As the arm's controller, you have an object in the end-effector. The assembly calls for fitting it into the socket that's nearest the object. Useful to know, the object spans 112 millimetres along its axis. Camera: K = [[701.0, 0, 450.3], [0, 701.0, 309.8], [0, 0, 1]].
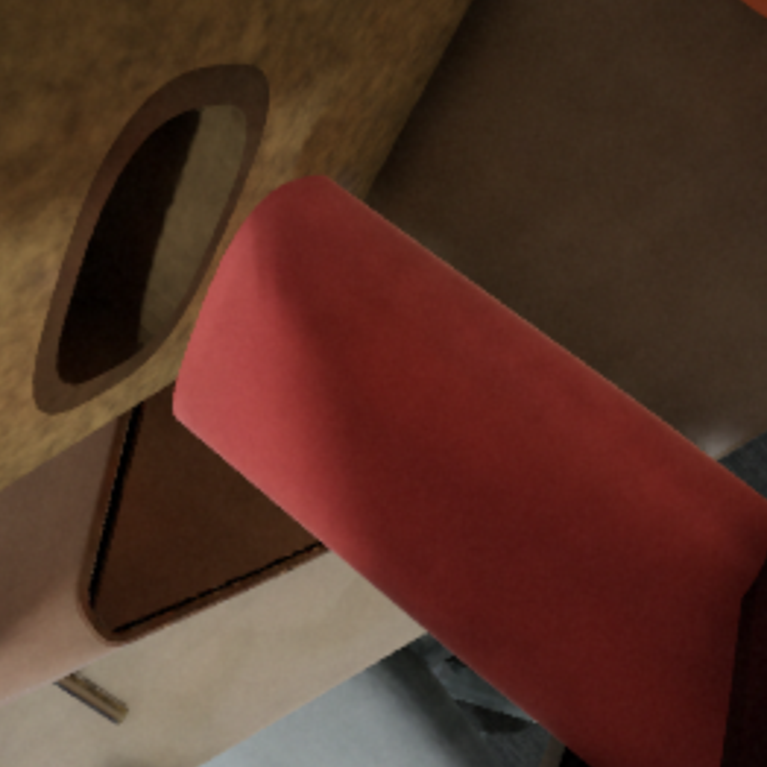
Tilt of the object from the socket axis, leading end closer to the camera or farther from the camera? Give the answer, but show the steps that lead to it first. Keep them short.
If it were straight, the object would be seen about 73° from end-on
It's seen about 67° from end-on
Its rear end leans 73 - 67 = 6° closer to the camera, so its leading end points farther from the camera
Answer: farther

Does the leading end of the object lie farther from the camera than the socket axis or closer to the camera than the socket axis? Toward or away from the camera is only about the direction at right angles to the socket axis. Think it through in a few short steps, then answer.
Leading end at [252, 304], socket at [152, 254]
Gap along the axis ≈ 9.8 mm
Pushed straight in, it lands at [197, 260]
Its miss has a component of 37.1 px farther from the camera
Scale that way ≈ 3.36 px/mm
Offset = 37.1 / 3.36 = 11.0 mm
Answer: farther
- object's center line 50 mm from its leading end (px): [556, 543]
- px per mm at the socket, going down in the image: 8.5
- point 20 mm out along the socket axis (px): [281, 356]
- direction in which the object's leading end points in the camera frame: [-0.79, -0.58, 0.18]
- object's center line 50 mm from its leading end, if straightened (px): [550, 539]
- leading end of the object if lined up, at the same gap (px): [215, 304]
